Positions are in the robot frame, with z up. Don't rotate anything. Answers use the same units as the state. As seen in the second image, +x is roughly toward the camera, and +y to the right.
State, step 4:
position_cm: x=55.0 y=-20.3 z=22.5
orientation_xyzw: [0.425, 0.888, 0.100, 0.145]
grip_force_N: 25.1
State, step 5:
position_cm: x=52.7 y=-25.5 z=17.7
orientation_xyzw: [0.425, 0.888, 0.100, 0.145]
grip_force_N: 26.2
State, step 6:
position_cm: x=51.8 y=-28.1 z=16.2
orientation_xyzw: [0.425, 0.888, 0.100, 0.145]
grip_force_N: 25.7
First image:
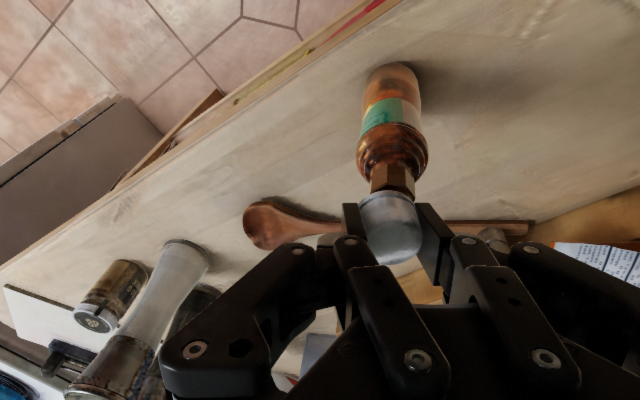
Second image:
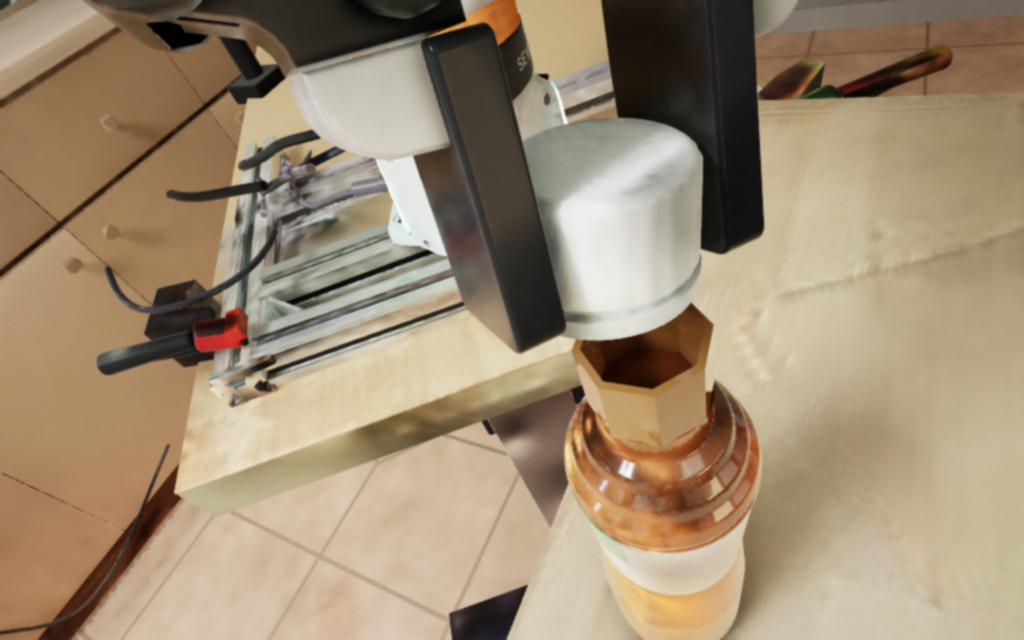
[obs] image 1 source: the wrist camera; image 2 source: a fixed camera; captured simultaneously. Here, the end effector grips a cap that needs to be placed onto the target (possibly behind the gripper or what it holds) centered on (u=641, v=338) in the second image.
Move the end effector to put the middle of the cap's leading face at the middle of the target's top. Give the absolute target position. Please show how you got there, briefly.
Now at x=51.8 y=-28.1 z=16.2
Move by x=0.0 y=0.5 z=-1.5
x: 51.8 + 0.0 = 51.8
y: -28.1 + 0.5 = -27.6
z: 16.2 - 1.5 = 14.7
Answer: x=51.8 y=-27.6 z=14.7
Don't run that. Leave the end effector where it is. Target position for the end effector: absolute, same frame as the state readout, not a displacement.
x=51.8 y=-28.1 z=16.2
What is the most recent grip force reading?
25.7 N
